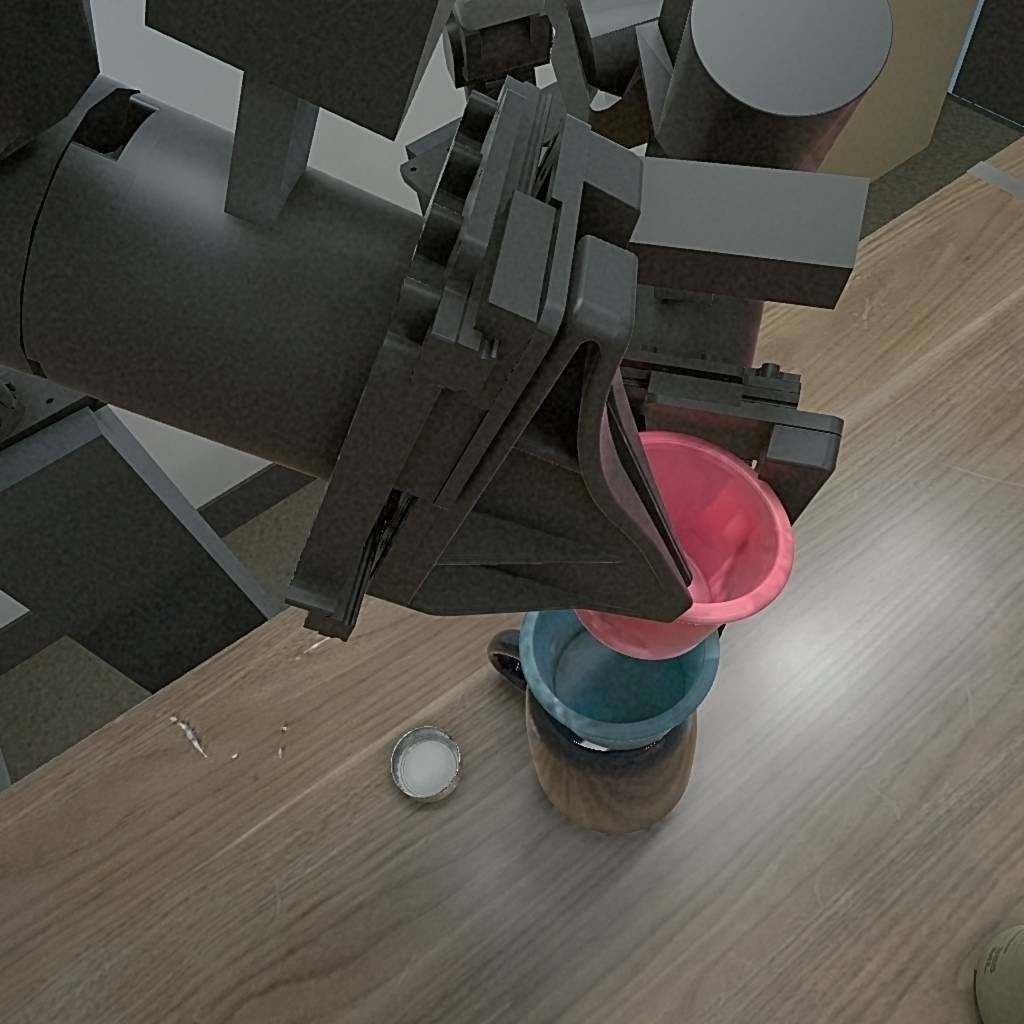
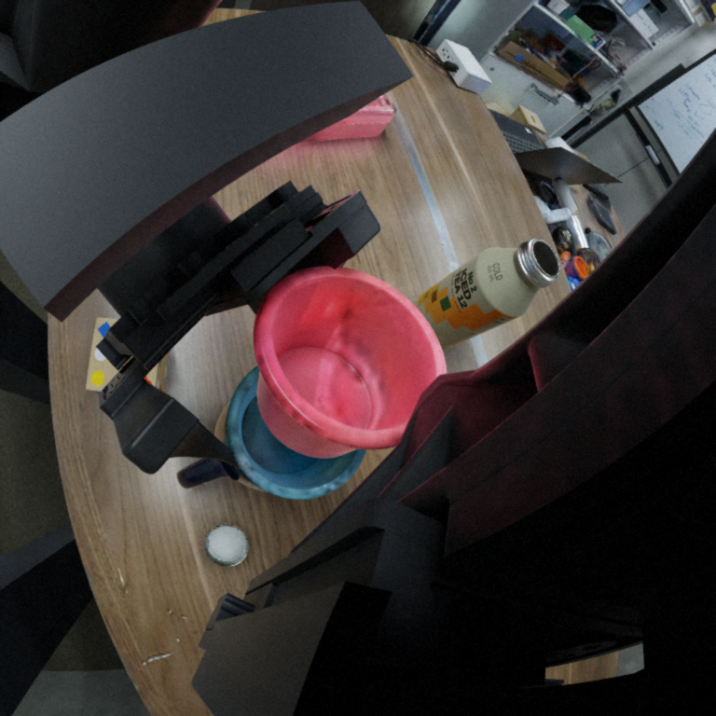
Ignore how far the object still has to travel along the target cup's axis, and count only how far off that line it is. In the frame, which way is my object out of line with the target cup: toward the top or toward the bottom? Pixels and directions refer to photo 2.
top

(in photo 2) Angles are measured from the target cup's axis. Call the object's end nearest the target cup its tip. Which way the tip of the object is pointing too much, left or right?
It points too much to the left.

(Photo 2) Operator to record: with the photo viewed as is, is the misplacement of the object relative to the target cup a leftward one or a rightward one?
Leftward

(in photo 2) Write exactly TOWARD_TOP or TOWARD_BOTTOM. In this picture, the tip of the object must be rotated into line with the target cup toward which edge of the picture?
TOWARD_TOP

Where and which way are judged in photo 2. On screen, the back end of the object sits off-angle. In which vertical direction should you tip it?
Down
